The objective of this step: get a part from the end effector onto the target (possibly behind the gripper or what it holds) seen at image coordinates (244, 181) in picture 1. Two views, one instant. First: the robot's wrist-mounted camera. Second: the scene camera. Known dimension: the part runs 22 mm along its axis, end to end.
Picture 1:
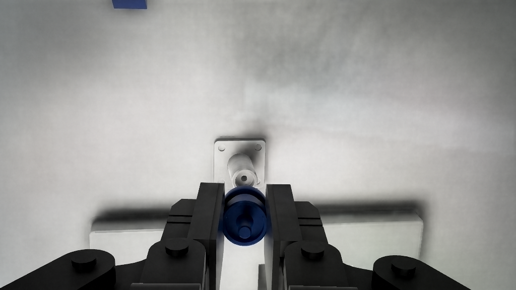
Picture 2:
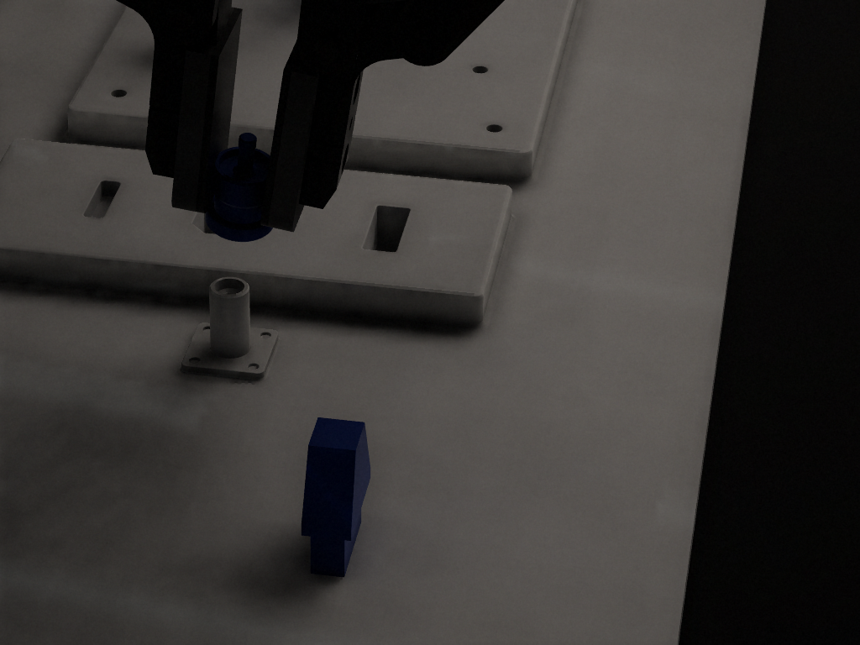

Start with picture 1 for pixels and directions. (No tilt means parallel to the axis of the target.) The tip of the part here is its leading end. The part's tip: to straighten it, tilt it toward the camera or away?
Toward, by 9°.
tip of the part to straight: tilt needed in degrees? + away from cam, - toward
-9°
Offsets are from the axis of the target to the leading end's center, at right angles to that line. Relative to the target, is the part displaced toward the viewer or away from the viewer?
Away from the viewer
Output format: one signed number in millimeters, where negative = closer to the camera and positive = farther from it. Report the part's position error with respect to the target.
2.6
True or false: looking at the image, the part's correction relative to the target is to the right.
True
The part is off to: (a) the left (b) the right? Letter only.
a
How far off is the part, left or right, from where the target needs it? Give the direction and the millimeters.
2.5 mm left
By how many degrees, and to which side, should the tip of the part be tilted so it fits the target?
4° to the left
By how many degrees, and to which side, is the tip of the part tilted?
4° to the right
